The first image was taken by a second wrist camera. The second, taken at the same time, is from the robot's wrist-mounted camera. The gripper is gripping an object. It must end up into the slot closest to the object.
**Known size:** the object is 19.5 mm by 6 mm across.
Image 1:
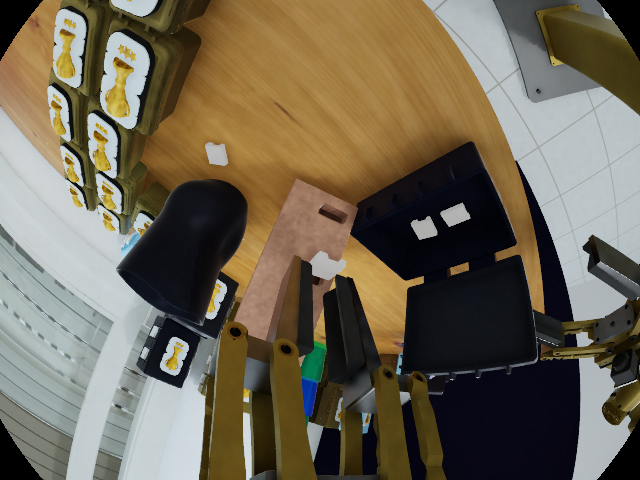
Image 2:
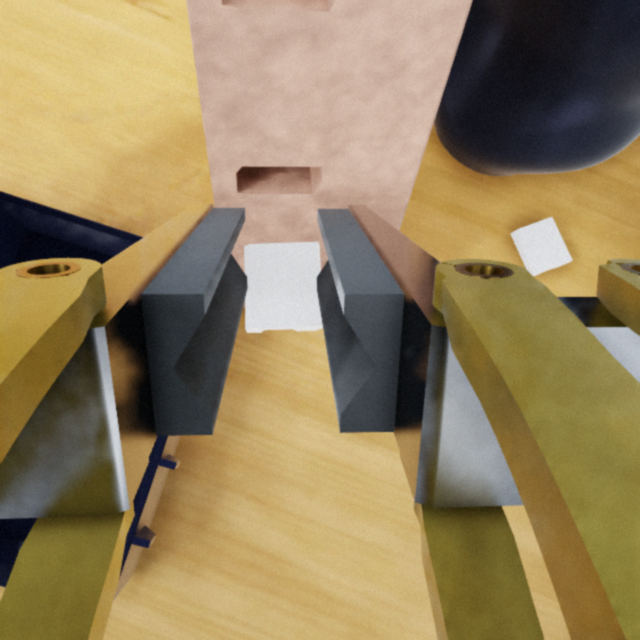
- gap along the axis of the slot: 23 mm
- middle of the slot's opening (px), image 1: (309, 274)
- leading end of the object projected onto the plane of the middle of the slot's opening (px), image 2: (279, 181)
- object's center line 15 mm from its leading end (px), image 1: (326, 264)
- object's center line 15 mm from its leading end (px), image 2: (284, 302)
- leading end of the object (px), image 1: (318, 272)
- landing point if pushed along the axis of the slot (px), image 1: (309, 274)
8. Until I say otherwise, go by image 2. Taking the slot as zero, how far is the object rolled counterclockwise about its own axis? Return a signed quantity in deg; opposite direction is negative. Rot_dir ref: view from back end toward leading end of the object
+4
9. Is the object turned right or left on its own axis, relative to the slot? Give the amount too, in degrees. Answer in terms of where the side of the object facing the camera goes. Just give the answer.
4° left
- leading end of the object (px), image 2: (282, 246)
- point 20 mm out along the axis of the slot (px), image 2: (282, 236)
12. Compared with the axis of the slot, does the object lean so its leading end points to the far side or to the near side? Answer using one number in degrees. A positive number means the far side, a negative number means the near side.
-17
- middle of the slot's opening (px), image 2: (279, 180)
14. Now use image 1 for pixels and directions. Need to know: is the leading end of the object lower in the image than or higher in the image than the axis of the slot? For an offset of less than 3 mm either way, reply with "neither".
neither
